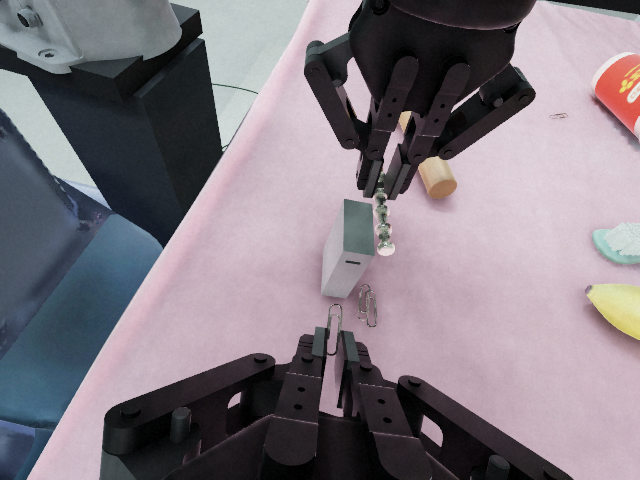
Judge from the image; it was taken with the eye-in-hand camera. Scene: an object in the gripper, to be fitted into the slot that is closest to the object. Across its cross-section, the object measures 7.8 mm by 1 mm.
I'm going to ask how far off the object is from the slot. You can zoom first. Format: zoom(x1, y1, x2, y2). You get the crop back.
zoom(280, 230, 430, 380)
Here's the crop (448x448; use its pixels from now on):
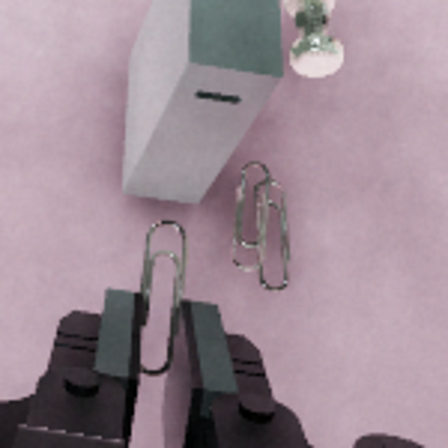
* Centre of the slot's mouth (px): (218, 97)
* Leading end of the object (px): (169, 220)
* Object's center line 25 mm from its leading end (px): (155, 356)
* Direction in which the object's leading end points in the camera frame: [0.13, -0.81, 0.58]
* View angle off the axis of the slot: 59 deg
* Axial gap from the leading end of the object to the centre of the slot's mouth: 27 mm
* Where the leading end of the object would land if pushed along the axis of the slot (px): (172, 95)
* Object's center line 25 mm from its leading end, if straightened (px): (166, 357)

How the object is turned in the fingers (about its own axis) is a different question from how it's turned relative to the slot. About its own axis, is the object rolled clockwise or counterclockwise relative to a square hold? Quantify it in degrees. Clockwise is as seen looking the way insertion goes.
Can't tell exactly from this view: probably between 14 deg clockwise and 19 deg counterclockwise. A closer look or another angle would help.

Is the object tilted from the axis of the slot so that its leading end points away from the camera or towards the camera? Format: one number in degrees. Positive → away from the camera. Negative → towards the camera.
1

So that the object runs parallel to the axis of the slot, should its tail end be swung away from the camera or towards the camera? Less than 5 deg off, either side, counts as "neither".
neither

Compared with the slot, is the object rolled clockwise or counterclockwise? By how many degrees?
Can't tell exactly from this view: somewhere between 15 deg clockwise and 18 deg counterclockwise. A closer look or another angle would help.

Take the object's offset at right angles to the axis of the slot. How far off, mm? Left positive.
9 mm

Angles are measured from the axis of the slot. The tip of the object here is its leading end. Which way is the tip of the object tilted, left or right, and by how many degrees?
Right, 4 degrees
